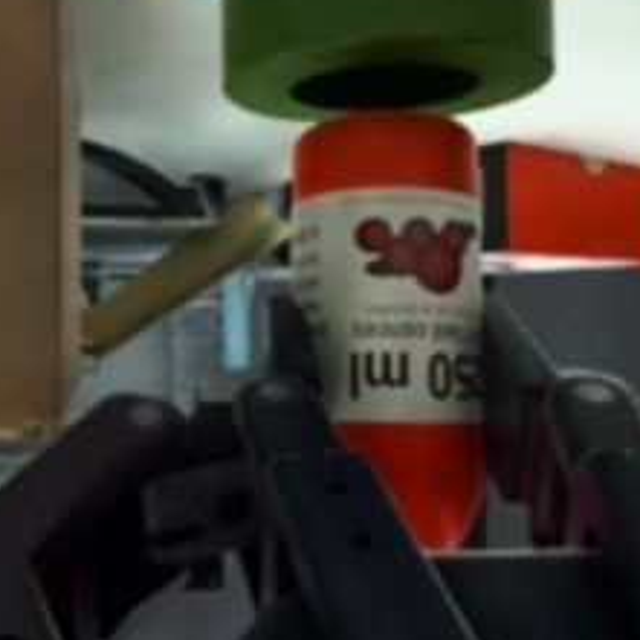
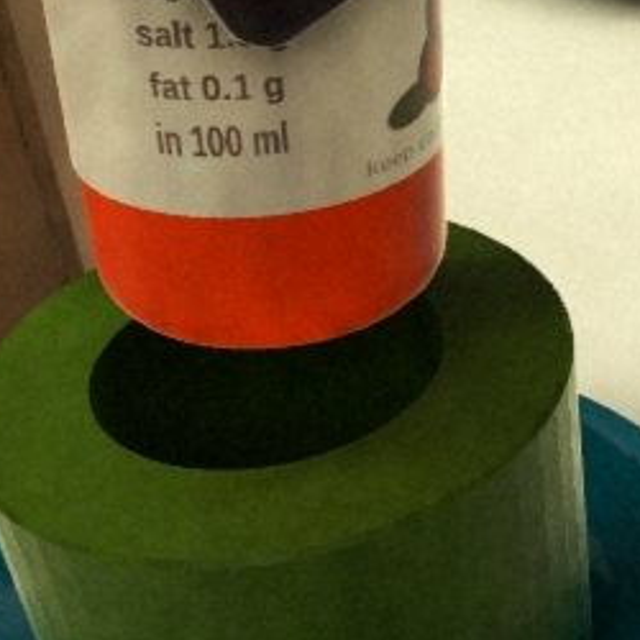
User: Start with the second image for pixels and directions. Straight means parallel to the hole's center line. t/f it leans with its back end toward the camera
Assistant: false
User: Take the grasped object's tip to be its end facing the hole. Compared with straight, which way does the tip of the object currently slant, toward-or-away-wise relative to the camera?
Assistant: Toward the camera
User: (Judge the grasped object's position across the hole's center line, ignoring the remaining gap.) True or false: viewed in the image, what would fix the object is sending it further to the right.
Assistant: False
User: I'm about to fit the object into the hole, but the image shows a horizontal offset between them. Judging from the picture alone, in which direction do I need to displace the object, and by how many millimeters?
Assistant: Left, 2.4 mm.
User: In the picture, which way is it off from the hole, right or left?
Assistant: right
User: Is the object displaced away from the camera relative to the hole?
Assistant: Yes
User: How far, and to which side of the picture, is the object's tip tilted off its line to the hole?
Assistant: 5° to the left
